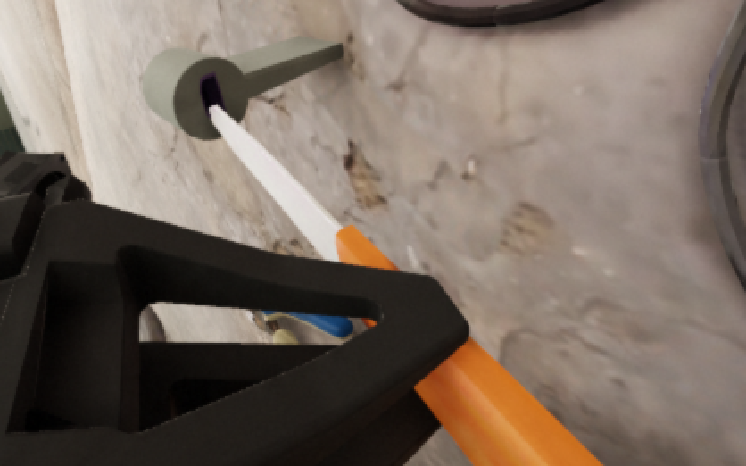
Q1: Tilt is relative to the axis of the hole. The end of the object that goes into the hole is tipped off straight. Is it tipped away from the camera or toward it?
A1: away
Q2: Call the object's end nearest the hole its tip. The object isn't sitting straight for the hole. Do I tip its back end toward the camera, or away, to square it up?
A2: Away
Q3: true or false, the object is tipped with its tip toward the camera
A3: false
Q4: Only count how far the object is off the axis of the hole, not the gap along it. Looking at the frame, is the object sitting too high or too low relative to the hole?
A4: Too low
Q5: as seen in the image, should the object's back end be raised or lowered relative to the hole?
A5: it should be raised.
